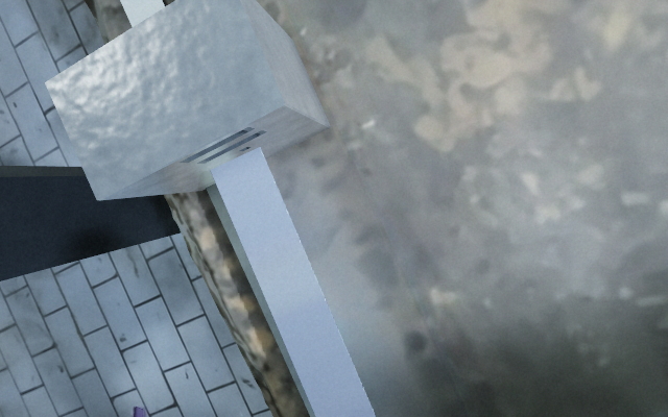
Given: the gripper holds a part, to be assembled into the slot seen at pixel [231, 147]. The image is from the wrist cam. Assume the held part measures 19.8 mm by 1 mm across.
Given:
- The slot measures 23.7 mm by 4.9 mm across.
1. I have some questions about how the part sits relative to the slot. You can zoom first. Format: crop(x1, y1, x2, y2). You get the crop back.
crop(110, 40, 380, 310)
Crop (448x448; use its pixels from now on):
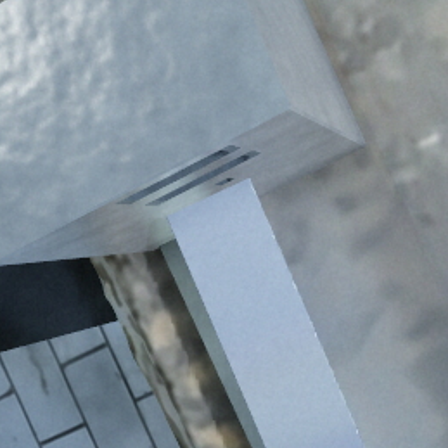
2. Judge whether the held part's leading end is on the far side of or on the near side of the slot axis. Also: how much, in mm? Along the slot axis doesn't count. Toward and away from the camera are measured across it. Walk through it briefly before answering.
Leading end at (207, 197), slot at (202, 179)
Gap along the axis ≈ 5.6 mm
Pushed straight in, it lands at (197, 173)
Its miss has a component of 7.6 px to the near side
Scale that way ≈ 1.11 px/mm
Offset = 7.6 / 1.11 = 6.8 mm
=> Near side, 6.8 mm
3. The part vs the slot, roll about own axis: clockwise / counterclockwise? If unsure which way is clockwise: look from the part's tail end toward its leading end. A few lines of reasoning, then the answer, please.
Across its leading end, its midline runs from (167, 216) to (248, 178)
Matched to the slot, that would run from (169, 216) to (247, 178)
So it's rolled about 6° clockwise
=> Clockwise
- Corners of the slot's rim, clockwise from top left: (153, 201), (243, 155), (252, 157), (164, 201)
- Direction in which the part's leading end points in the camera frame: [-0.39, -0.92, 0.00]
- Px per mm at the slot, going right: 4.6
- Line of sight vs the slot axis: 77 degrees
